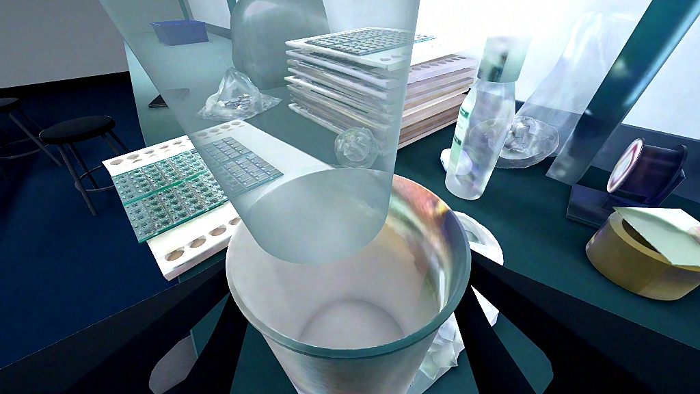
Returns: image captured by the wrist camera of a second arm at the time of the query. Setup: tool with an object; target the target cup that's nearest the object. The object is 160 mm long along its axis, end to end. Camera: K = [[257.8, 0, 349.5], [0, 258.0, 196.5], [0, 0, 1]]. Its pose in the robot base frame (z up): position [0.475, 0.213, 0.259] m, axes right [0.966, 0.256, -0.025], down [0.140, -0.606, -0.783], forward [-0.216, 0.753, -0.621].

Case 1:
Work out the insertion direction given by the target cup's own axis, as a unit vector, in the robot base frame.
[0.00, 0.00, -1.00]
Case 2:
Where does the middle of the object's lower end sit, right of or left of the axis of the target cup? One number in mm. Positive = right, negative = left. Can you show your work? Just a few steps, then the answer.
Lower end at (319, 204), target cup at (348, 229)
Gap along the axis ≈ 7.3 mm
Pushed straight in, it lands at (321, 218)
Its miss has a component of 26.0 px left
Scale that way ≈ 2.58 px/mm
Offset = 26.0 / 2.58 = 10.1 mm
Final answer: -10.1
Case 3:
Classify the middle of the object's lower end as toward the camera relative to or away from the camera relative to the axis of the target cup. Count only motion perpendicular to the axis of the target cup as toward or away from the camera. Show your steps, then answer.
Lower end at (319, 204), target cup at (348, 229)
Gap along the axis ≈ 7.3 mm
Pushed straight in, it lands at (321, 218)
Its miss has a component of 13.6 px away from the camera
Scale that way ≈ 1.8 px/mm
Offset = 13.6 / 1.8 = 7.6 mm
Final answer: Away
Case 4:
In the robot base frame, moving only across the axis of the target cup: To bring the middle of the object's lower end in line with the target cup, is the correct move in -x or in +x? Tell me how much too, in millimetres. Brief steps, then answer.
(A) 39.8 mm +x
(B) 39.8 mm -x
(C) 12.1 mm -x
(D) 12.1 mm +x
Move right ≈ 10.1 mm, along [0.93, 0.36, 0.00]
Move away from the camera ≈ -7.6 mm, along [-0.36, 0.93, 0.00]
x: 10.1 × 0.93 + -7.6 × -0.36 = 12.1 mm
Final answer: D
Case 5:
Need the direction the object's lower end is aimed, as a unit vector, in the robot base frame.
[0.02, 0.09, -1.00]
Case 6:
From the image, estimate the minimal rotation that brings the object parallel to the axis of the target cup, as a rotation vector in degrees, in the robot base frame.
[-5, 1, 0]
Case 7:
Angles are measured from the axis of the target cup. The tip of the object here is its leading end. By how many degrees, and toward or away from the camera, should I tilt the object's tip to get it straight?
4 degrees, toward the camera.
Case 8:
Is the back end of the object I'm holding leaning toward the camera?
Yes.
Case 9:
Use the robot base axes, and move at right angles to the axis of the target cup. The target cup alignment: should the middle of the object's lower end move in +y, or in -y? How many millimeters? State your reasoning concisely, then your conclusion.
Move right ≈ 10.1 mm, along [0.93, 0.36, 0.00]
Move away from the camera ≈ -7.6 mm, along [-0.36, 0.93, 0.00]
y: 10.1 × 0.36 + -7.6 × 0.93 = -3.4 mm
Final answer: -y, 3.4 mm
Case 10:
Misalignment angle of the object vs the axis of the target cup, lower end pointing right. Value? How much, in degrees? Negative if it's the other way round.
3
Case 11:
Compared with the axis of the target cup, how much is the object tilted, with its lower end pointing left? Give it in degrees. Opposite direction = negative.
-3
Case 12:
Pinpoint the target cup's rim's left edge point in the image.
(235, 240)
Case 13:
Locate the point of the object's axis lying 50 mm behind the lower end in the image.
(290, 62)
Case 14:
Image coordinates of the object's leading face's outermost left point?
(250, 213)
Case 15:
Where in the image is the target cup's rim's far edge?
(339, 170)
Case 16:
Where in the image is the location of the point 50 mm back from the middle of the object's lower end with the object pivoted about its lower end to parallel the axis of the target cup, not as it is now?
(300, 58)
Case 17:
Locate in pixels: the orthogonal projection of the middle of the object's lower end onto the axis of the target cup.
(347, 215)
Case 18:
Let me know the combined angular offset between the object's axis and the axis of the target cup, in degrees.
5°
